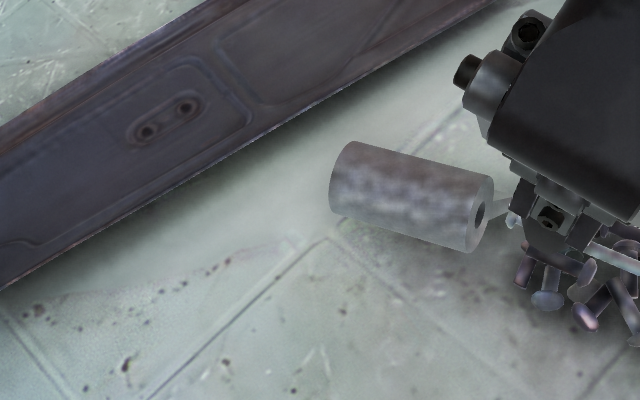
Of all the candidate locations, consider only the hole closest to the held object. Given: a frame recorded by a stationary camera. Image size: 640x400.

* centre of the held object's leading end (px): x=508, y=213
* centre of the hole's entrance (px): x=480, y=215
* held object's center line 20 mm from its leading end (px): x=576, y=242
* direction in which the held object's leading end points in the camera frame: [-0.82, -0.38, 0.43]
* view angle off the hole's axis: 76°
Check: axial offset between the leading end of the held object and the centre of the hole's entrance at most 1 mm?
no
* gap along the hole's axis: 7.2 mm
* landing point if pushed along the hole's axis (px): x=483, y=206
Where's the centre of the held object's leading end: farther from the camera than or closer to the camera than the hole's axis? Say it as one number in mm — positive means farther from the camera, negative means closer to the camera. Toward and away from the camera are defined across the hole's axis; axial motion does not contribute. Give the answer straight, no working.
+1.2
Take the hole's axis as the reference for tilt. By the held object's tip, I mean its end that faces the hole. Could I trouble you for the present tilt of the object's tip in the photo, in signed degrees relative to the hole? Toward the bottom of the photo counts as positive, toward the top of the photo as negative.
-7°
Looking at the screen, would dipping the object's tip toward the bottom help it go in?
Yes
